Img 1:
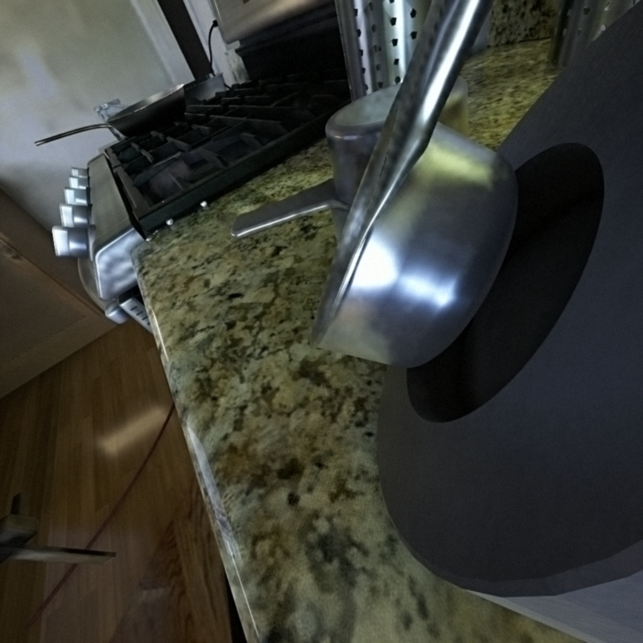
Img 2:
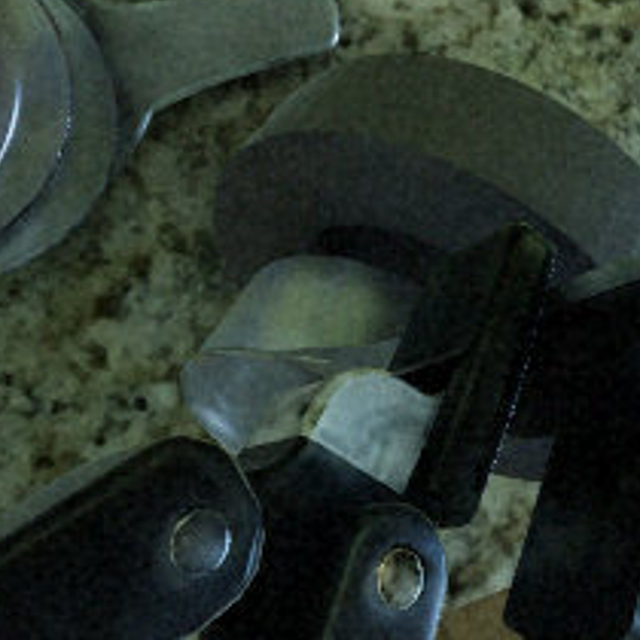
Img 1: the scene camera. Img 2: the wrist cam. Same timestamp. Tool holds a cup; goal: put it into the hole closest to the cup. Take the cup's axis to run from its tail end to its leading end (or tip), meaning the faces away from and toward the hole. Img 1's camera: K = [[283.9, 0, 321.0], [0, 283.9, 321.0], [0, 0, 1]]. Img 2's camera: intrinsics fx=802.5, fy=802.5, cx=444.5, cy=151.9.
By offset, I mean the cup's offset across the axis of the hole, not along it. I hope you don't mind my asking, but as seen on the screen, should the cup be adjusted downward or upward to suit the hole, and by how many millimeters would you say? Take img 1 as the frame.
Downward, 2.1 mm
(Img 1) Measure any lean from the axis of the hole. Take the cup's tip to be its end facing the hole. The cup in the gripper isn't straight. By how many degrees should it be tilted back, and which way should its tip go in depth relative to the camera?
7°, tip toward the camera
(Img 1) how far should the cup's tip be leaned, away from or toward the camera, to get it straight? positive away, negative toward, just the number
-7°
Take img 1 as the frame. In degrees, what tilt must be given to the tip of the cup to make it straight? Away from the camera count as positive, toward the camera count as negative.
-7°
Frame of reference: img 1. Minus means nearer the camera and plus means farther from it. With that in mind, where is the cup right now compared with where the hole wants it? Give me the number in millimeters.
+8.2 mm
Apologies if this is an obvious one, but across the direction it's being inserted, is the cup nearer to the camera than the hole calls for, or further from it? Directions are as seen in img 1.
further
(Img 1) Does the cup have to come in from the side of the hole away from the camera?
Yes
